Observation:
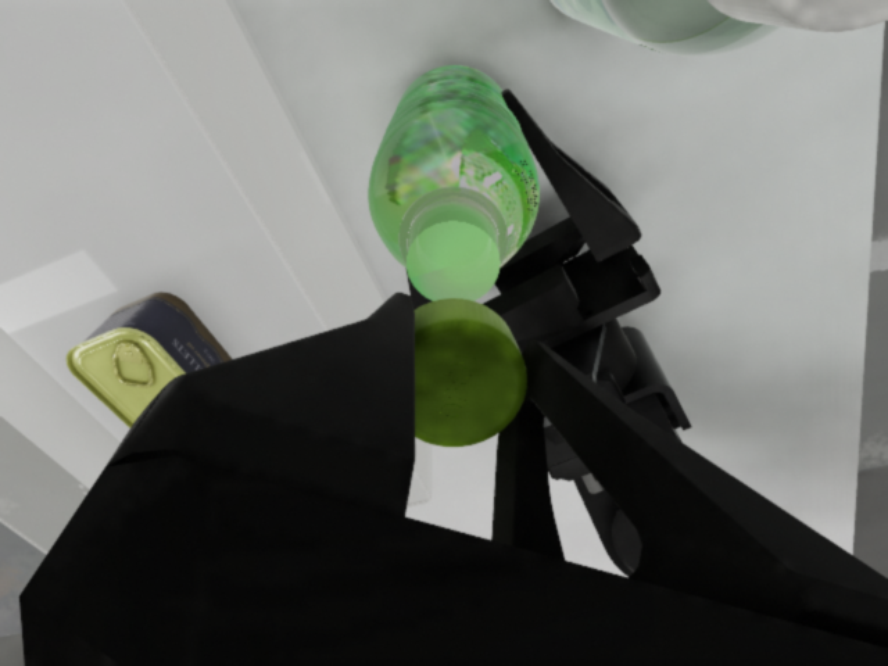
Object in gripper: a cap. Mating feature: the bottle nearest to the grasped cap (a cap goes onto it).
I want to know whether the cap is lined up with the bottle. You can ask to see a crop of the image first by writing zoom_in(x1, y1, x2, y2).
zoom_in(320, 120, 630, 430)
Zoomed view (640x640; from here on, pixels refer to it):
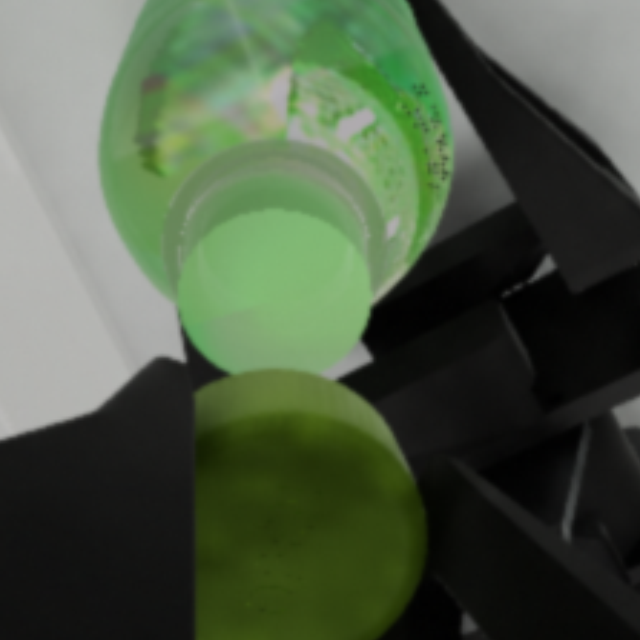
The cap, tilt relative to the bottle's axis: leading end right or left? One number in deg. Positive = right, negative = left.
-5
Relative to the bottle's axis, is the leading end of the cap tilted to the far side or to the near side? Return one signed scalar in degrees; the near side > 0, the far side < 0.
-13
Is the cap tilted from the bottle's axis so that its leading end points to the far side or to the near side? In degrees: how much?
far side, 13°
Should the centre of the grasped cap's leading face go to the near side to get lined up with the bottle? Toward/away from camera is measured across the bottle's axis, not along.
yes
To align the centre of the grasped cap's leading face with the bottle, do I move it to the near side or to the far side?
near side
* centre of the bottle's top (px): (274, 301)
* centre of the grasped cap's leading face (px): (271, 497)
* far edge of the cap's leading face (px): (271, 615)
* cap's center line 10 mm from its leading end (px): (279, 539)
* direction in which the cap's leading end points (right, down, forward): [-0.07, -0.38, 0.92]
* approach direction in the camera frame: [0.02, -0.57, 0.82]
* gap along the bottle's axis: 32.9 mm
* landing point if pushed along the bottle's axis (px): (274, 350)
